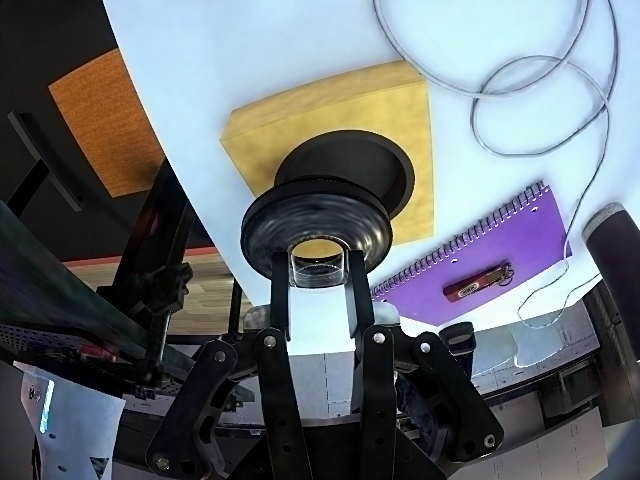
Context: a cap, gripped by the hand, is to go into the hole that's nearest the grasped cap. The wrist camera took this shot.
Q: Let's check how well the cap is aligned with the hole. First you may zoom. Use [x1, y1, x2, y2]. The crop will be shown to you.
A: [150, 60, 480, 390]
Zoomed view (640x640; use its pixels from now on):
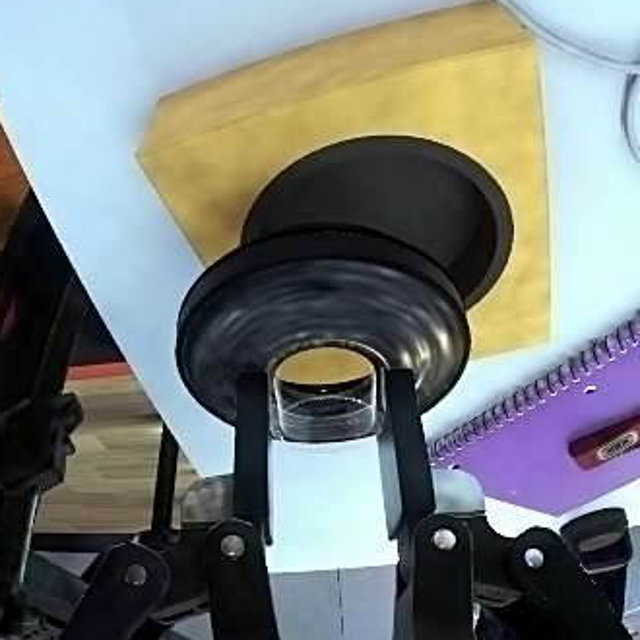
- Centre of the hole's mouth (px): x=379, y=255
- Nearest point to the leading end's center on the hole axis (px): x=392, y=331
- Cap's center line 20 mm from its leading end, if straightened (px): x=325, y=383
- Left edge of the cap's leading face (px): x=200, y=338
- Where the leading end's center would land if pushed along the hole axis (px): x=317, y=246
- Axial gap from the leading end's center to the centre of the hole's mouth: 32 mm
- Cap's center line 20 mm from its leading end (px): x=325, y=381

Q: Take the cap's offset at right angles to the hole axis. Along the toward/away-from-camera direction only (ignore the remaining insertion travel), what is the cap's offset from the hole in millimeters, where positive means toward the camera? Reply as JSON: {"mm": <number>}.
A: {"mm": 7}
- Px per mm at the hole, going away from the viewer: 2.3
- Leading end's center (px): x=321, y=323

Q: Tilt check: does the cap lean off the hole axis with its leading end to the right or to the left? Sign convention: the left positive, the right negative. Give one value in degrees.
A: 0

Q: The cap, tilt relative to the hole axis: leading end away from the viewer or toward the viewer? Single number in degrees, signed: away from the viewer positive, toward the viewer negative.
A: 2
